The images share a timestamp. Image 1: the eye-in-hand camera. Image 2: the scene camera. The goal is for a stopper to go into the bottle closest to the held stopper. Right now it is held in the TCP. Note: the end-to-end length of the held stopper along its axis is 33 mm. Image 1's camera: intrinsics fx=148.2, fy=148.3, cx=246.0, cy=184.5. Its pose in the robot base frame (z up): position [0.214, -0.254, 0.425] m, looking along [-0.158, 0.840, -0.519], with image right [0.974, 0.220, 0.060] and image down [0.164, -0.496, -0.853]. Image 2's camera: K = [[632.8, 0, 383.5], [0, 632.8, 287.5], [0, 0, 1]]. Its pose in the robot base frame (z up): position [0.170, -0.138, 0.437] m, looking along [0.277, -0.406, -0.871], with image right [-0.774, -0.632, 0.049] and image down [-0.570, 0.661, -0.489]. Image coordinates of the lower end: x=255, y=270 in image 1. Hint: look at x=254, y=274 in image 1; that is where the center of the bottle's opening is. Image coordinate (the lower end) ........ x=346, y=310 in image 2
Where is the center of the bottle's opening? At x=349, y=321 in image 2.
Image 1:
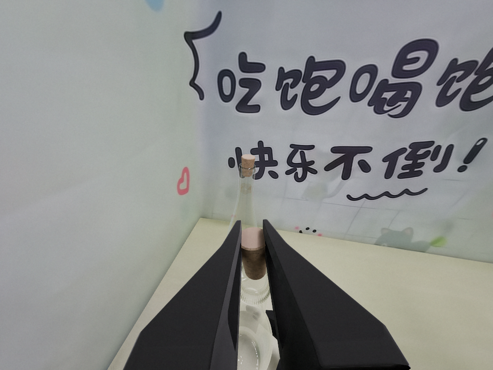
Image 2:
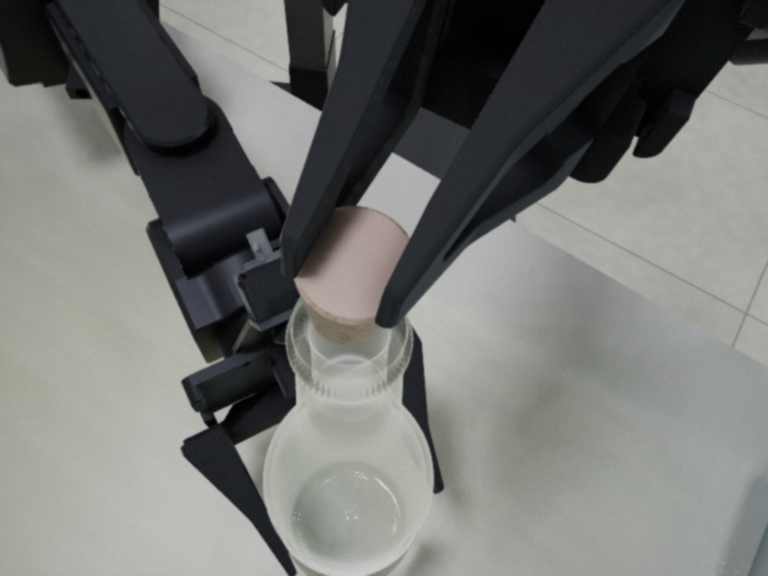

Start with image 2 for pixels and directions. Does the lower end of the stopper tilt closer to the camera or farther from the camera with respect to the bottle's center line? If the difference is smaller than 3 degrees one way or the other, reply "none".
farther
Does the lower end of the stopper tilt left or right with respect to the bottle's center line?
left
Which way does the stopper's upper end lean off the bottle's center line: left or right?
right
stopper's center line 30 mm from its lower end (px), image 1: x=252, y=240
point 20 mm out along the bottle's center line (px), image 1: x=256, y=260
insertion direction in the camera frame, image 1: [-0.06, 0.85, 0.52]
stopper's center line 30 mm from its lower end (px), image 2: x=354, y=268
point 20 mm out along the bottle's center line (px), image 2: x=349, y=278
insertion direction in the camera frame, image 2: [-0.05, 0.49, 0.87]
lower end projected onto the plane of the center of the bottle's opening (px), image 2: x=346, y=321
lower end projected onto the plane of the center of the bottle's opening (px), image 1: x=254, y=274
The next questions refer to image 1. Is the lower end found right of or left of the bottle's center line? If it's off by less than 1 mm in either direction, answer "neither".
neither
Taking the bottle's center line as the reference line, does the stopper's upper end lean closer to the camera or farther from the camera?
farther
